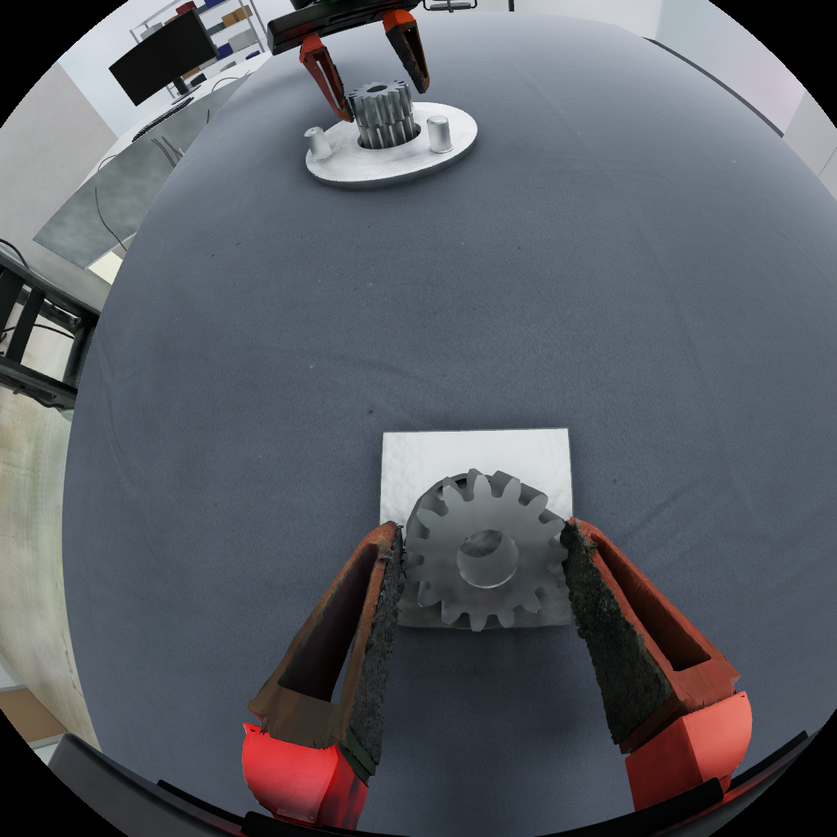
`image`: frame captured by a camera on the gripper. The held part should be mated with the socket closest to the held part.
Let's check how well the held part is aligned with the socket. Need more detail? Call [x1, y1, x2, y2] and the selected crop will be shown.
[350, 390, 630, 670]
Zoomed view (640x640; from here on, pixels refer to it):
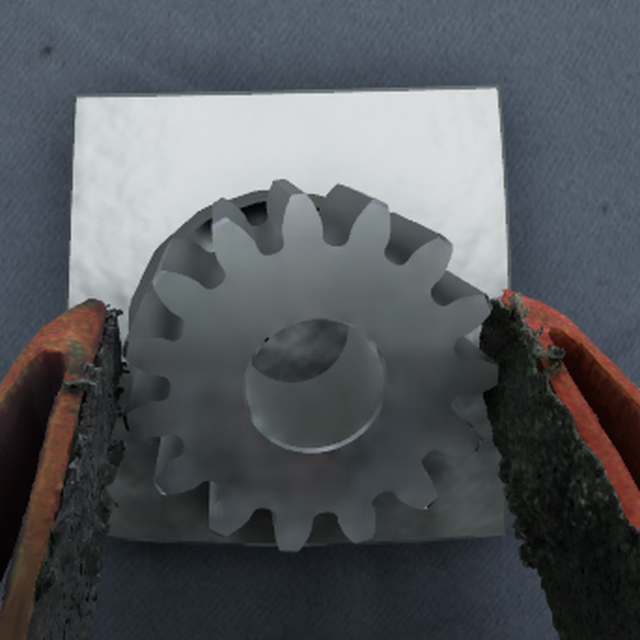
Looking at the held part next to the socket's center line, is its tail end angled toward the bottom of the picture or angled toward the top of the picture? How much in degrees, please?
12.1° down
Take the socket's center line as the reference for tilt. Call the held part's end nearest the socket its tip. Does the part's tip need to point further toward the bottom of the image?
Yes
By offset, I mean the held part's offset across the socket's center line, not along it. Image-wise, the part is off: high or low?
High
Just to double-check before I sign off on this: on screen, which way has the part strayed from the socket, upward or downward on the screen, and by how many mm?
Upward, 1.1 mm
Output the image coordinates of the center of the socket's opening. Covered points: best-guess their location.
[274, 336]
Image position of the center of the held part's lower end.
[293, 330]
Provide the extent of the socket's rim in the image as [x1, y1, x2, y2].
[128, 191, 422, 481]
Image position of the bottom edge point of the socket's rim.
[274, 481]
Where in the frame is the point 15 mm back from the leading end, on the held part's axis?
[305, 360]
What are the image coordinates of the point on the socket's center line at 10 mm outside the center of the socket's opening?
[274, 340]
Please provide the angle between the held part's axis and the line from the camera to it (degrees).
15.6
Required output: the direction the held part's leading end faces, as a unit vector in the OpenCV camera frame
[0.07, 0.08, 0.99]
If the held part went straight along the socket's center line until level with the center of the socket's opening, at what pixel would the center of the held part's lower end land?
[293, 328]
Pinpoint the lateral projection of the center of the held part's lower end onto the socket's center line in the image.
[274, 338]
